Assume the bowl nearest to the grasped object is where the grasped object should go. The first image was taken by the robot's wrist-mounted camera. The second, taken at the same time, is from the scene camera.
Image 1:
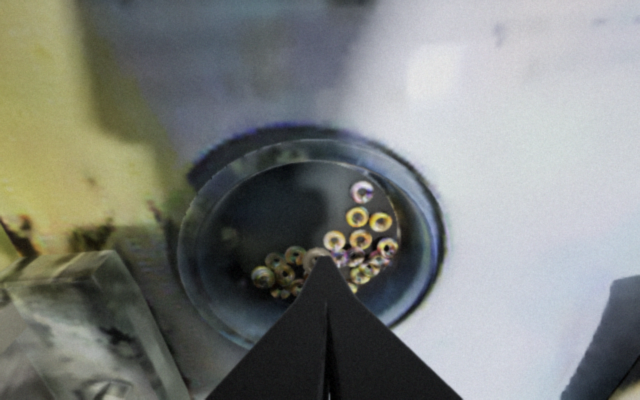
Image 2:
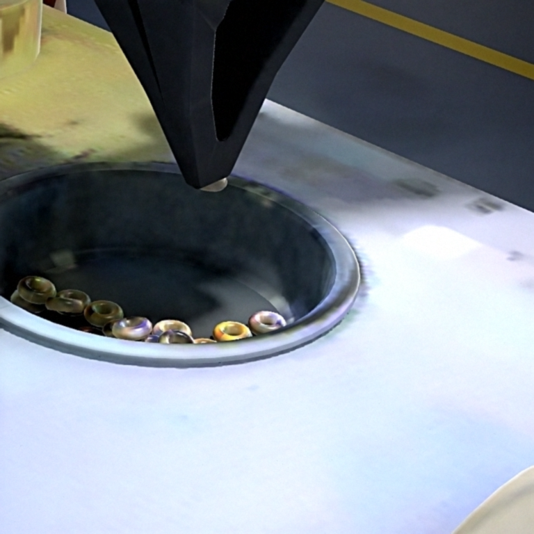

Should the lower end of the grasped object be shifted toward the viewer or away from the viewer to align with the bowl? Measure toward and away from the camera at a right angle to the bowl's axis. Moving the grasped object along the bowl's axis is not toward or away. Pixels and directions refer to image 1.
Away
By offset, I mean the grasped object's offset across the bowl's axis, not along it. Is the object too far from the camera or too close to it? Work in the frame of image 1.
Too close to the camera, by 18.4 mm.
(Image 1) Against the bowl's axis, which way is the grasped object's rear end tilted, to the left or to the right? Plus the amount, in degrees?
1° left
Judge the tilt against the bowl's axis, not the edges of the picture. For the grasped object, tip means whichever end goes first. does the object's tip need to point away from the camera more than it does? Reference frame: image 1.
no
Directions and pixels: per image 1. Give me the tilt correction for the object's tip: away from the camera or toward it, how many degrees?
Toward the camera, 8°
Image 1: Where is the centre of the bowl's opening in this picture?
(315, 272)
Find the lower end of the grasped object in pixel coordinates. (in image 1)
(317, 259)
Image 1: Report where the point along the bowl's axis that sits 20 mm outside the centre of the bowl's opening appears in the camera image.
(316, 306)
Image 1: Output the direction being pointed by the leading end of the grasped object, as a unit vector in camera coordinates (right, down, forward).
[-0.02, -0.32, 0.95]
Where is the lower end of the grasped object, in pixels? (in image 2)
(206, 185)
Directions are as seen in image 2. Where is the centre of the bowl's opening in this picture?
(153, 248)
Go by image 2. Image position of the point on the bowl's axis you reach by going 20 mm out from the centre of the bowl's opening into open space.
(159, 184)
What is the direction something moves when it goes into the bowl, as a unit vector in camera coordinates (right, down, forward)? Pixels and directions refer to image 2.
[-0.11, 0.88, 0.46]
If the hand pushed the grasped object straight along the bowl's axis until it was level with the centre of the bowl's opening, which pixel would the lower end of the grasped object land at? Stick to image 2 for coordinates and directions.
(201, 232)
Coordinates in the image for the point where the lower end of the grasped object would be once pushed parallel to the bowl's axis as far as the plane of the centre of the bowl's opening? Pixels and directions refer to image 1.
(316, 237)
